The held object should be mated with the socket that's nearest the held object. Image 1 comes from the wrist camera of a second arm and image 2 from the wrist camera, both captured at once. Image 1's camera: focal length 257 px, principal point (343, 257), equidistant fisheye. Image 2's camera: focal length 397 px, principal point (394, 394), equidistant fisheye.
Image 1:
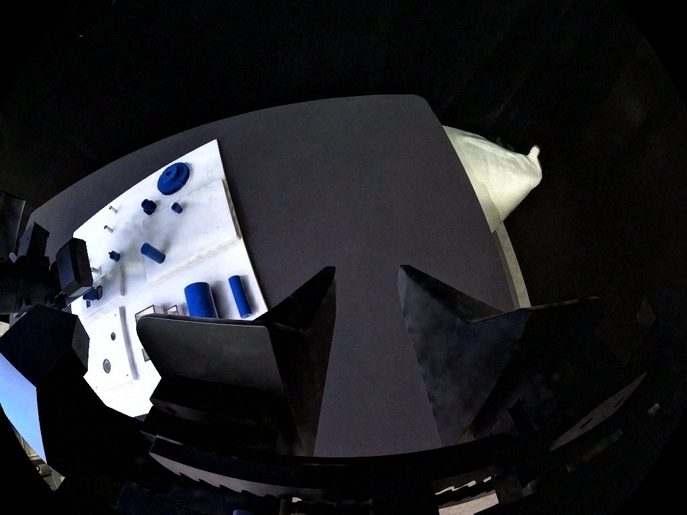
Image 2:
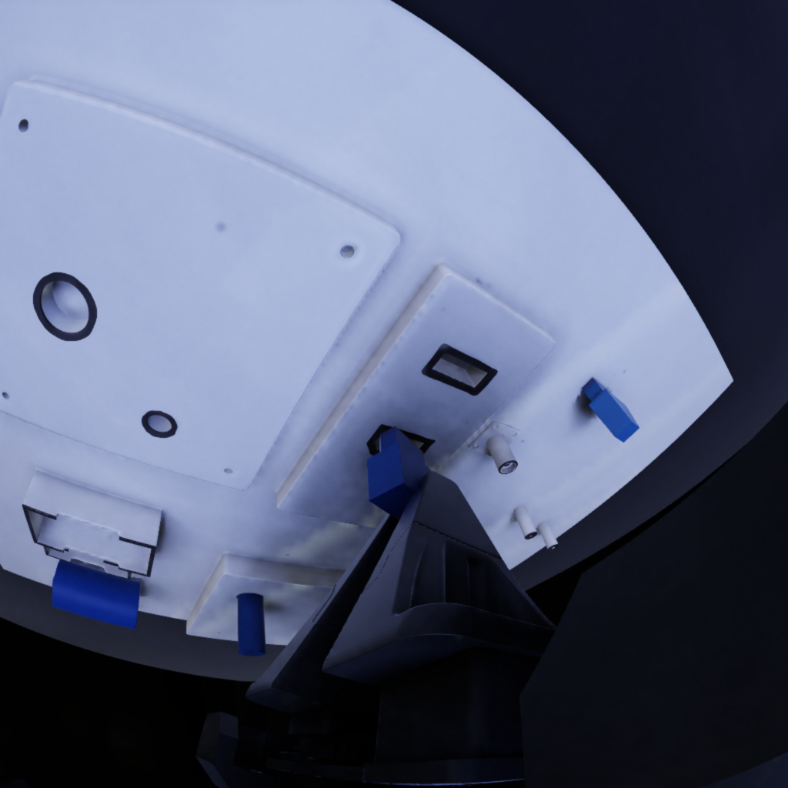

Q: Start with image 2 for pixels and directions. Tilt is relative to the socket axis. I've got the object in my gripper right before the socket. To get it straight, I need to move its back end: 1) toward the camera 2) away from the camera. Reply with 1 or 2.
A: 2
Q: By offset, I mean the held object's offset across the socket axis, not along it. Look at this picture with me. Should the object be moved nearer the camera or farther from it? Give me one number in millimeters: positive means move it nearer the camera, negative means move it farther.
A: -6.1 mm
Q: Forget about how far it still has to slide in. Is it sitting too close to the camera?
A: Yes
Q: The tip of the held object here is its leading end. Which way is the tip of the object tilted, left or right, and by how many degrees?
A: Right, 6 degrees
